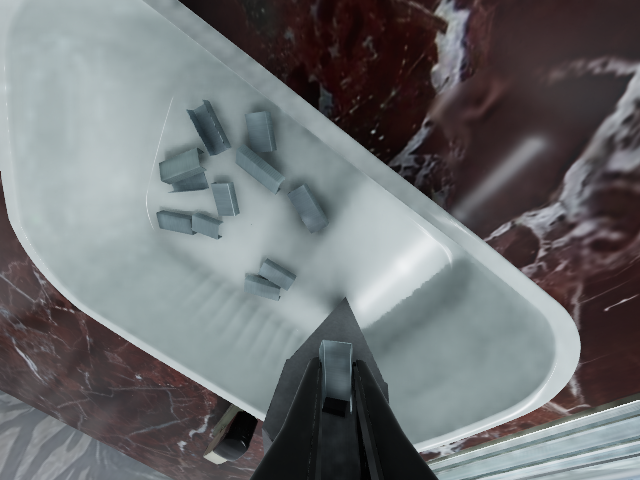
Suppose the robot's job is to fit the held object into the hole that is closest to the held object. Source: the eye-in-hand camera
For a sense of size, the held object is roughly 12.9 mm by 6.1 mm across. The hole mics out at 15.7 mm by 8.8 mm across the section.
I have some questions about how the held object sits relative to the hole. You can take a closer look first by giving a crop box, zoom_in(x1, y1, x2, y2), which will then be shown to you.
zoom_in(240, 320, 400, 480)
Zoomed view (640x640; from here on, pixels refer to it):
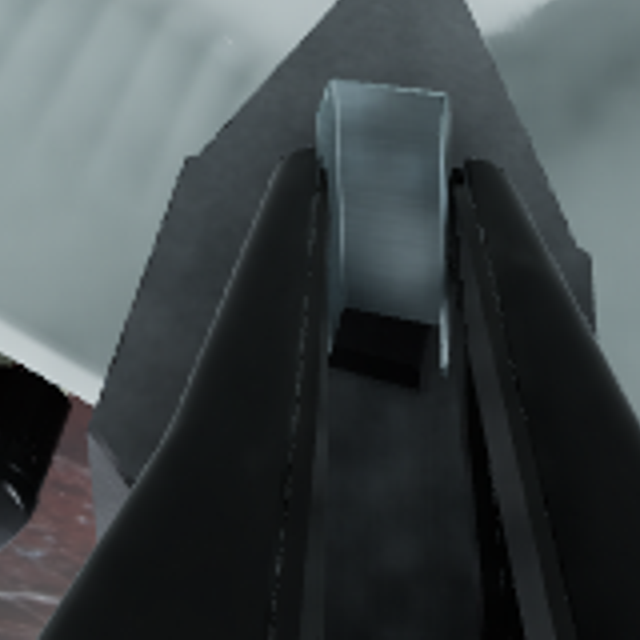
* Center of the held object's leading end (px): (390, 338)
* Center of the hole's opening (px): (364, 330)
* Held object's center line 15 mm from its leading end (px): (387, 223)
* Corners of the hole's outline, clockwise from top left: (305, 274), (435, 307), (428, 393), (289, 355)
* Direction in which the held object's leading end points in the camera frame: [0.04, 0.98, 0.21]
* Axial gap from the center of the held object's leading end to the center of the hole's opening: 4.3 mm
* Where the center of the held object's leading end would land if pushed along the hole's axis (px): (386, 359)

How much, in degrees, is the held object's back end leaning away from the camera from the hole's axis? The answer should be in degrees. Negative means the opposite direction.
13

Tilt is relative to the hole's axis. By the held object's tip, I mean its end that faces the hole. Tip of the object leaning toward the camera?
Yes

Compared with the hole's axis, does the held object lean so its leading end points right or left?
Right

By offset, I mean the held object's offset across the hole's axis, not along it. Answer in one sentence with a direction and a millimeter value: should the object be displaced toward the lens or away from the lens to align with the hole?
It should be displaced 2.0 mm away from the lens.
